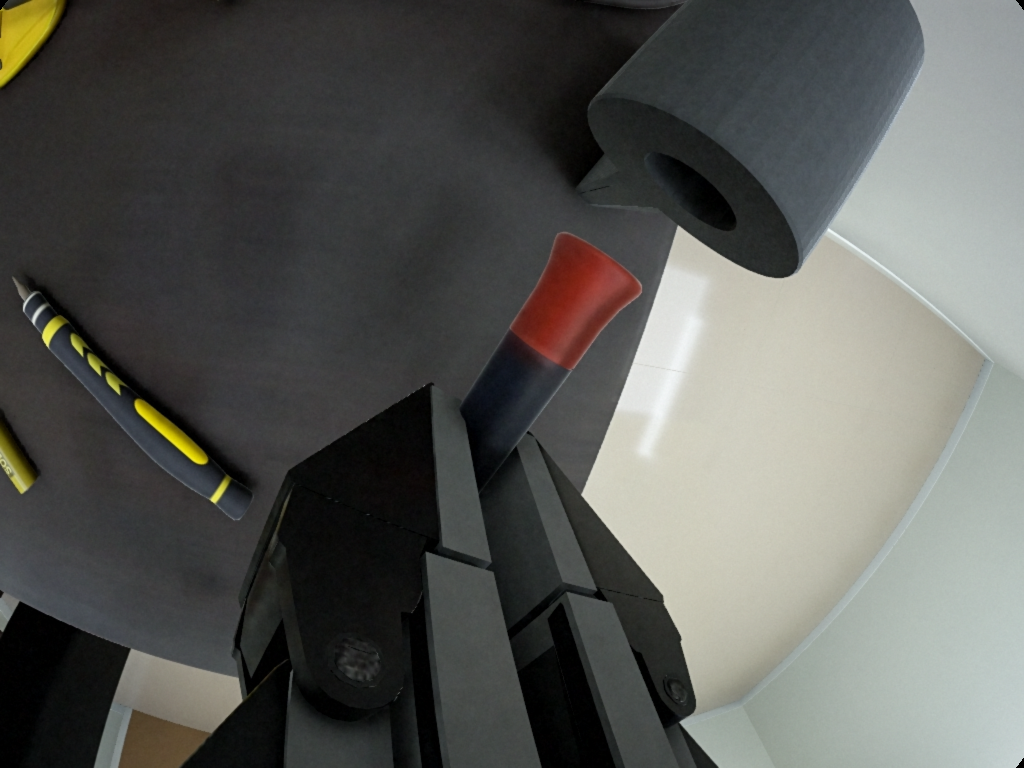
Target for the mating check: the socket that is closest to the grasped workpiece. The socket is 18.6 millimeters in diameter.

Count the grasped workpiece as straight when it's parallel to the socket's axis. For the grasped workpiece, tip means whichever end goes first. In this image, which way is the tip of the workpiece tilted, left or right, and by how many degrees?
Left, 5 degrees
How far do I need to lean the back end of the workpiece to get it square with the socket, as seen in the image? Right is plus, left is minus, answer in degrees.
-5°
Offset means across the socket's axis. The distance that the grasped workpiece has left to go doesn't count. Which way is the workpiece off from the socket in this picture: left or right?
left
